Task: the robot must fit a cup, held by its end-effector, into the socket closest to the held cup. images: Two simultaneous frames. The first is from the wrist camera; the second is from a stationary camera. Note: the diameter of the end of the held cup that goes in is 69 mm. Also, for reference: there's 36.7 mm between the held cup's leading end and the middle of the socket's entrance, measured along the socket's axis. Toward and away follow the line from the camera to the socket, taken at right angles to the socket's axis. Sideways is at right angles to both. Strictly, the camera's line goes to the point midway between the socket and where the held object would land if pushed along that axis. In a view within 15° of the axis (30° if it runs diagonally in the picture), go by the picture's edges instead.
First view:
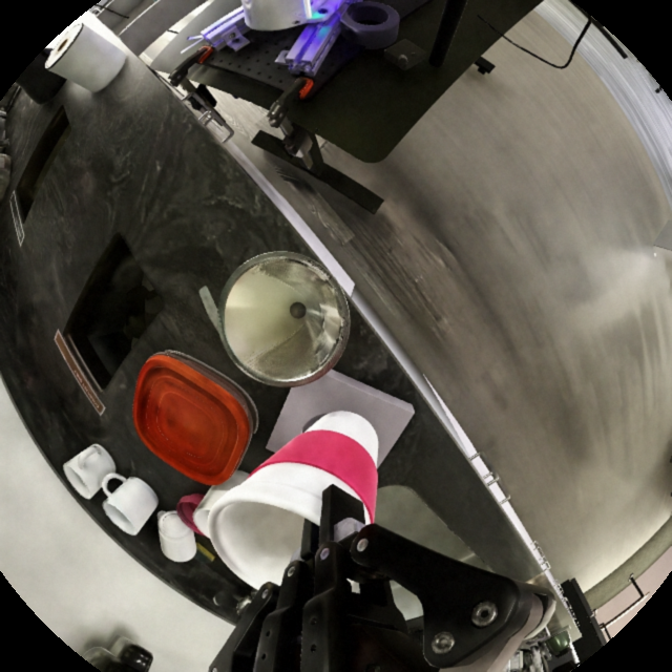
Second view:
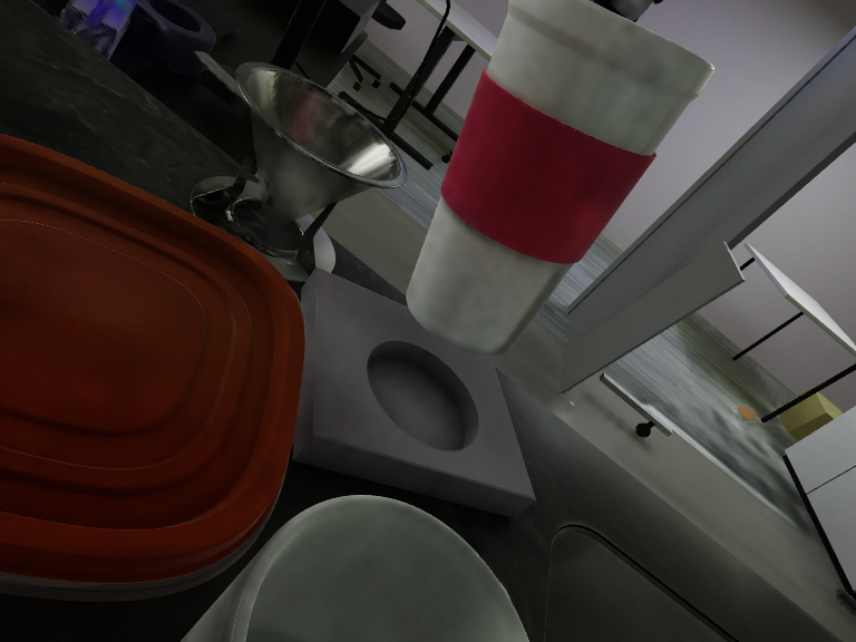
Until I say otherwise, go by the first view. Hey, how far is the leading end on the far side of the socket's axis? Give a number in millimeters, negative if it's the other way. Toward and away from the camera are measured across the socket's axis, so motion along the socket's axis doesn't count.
-26.0
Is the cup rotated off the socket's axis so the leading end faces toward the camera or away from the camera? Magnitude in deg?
8 degrees away
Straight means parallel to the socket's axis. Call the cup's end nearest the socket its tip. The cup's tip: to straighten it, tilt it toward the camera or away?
Toward, by 8°.
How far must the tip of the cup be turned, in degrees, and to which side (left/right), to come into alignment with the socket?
10 degrees, left
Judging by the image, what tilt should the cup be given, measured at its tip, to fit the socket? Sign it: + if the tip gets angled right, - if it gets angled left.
-10°
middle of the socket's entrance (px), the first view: (332, 441)
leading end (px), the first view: (344, 442)
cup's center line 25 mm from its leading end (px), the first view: (338, 453)
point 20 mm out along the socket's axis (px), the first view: (330, 451)
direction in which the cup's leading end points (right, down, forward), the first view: [0.24, -0.06, 0.97]
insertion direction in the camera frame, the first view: [0.08, -0.22, 0.97]
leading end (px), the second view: (460, 316)
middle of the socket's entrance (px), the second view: (425, 392)
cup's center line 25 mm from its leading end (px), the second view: (479, 280)
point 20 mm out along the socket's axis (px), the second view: (446, 370)
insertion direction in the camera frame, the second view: [-0.57, 0.66, 0.49]
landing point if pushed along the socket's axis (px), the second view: (423, 357)
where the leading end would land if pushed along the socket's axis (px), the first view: (346, 423)
